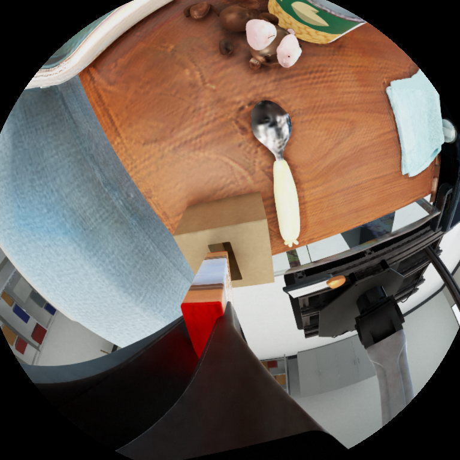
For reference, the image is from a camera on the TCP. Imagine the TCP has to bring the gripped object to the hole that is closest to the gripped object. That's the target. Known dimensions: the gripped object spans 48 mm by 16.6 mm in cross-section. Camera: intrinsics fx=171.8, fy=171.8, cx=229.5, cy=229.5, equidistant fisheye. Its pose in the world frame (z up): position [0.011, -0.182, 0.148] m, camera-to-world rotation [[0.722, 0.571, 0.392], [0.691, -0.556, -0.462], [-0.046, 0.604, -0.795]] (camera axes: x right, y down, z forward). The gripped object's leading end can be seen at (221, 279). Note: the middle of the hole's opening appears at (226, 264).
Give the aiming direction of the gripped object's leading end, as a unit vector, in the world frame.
[0.31, -0.36, -0.88]

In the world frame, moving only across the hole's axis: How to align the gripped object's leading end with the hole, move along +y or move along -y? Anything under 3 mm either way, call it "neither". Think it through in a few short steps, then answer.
Move right ≈ 3.7 mm, along [0.78, 0.63, 0.00]
Move farther from the camera ≈ -3.5 mm, along [0.63, -0.78, 0.00]
y: 3.7 × 0.63 + -3.5 × -0.78 = 5.1 mm
Answer: +y

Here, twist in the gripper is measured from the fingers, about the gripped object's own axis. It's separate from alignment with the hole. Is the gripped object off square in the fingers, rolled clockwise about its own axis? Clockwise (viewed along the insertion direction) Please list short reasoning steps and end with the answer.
Across its leading end, its midline runs from (211, 279) to (231, 278)
Square in the fingers, that would run from (211, 281) to (230, 276)
So it's rolled about 9° clockwise
Answer: Yes

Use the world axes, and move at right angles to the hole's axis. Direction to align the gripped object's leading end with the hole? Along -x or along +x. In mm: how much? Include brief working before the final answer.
Move right ≈ 3.7 mm, along [0.78, 0.63, 0.00]
Move farther from the camera ≈ -3.5 mm, along [0.63, -0.78, 0.00]
x: 3.7 × 0.78 + -3.5 × 0.63 = 0.7 mm
Answer: 0.7 mm +x

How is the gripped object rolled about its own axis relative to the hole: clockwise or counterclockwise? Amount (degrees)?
7° clockwise

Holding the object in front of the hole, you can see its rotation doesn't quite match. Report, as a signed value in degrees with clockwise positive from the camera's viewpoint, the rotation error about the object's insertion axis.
+7 degrees

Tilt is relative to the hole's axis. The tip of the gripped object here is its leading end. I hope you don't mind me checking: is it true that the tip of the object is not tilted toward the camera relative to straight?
Yes

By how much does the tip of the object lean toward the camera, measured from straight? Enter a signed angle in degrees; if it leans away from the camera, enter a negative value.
-28°

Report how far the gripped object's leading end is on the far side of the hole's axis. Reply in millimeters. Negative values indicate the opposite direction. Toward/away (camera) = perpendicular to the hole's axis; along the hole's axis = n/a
+3.5

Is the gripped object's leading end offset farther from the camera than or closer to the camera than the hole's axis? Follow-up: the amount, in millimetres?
3.5 mm farther

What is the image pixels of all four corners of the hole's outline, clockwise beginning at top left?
(207, 245), (229, 241), (242, 279), (224, 281)

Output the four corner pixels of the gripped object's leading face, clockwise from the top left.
(206, 252), (227, 250), (234, 302), (215, 303)

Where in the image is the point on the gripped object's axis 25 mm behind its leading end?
(218, 293)

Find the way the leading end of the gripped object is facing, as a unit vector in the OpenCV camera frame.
[0.02, -0.15, 0.99]

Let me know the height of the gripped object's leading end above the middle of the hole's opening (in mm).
14.0

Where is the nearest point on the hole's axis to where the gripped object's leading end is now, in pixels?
(225, 276)

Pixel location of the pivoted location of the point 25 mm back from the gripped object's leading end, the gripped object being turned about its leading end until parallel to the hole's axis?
(218, 305)
